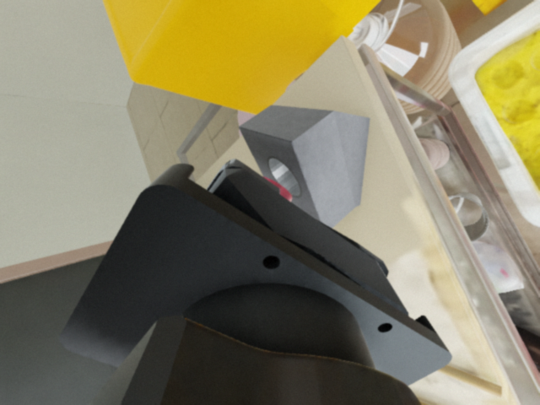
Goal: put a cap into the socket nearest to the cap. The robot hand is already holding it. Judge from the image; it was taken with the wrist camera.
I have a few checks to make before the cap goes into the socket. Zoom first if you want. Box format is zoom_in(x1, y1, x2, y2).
zoom_in(250, 110, 360, 220)
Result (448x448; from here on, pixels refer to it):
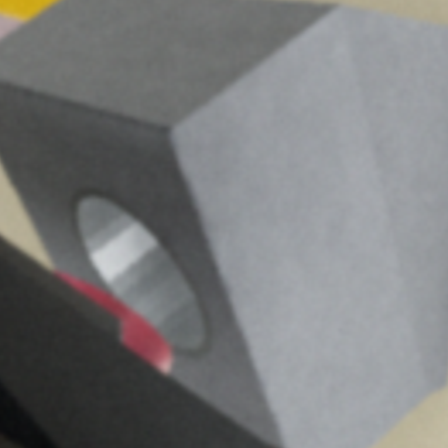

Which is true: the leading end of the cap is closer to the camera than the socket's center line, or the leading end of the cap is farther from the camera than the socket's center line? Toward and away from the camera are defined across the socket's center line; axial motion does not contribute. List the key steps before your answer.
Leading end at (82, 320), socket at (138, 275)
Gap along the axis ≈ 17.6 mm
Pushed straight in, it lands at (157, 261)
Its miss has a component of 23.6 px closer to the camera
Scale that way ≈ 1.97 px/mm
Offset = 23.6 / 1.97 = 12.0 mm
Final answer: Closer

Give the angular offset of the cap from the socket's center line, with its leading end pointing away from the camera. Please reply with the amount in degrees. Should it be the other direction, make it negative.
4

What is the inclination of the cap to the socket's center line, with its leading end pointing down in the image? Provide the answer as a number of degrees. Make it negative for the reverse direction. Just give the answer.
-21
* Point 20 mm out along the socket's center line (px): (58, 337)
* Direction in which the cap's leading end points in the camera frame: [0.46, -0.84, 0.28]
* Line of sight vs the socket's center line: 70°
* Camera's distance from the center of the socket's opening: 18.3 cm
